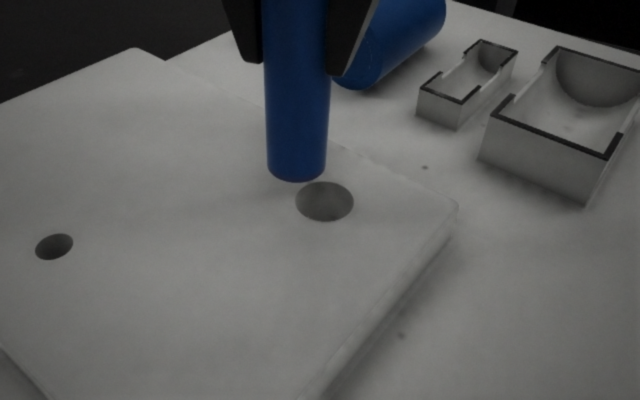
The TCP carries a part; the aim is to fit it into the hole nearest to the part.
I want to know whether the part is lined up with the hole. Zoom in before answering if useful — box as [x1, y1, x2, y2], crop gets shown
[90, 0, 470, 380]
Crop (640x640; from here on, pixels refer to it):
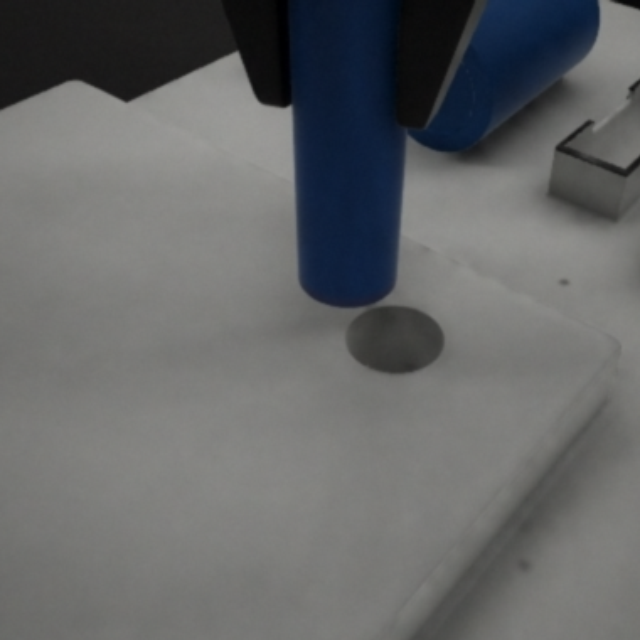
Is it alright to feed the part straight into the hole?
Not yet. Shift the part 8 mm right. Then guide it straight in.
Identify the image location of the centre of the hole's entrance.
(394, 337)
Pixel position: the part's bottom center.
(347, 276)
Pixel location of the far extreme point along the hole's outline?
(394, 305)
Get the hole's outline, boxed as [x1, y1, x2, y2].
[345, 305, 443, 372]
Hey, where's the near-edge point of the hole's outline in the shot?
(395, 373)
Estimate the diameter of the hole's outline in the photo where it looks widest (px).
98
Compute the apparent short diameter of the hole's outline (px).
66
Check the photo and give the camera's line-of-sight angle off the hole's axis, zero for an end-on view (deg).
47
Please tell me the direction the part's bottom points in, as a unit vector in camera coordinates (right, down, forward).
[-0.03, 0.72, 0.70]
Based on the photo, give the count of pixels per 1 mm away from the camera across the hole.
4.0
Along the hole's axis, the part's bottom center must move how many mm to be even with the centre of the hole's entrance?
13 mm
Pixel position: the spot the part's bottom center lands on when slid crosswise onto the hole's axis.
(397, 279)
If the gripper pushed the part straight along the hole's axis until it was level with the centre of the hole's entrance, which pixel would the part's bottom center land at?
(348, 334)
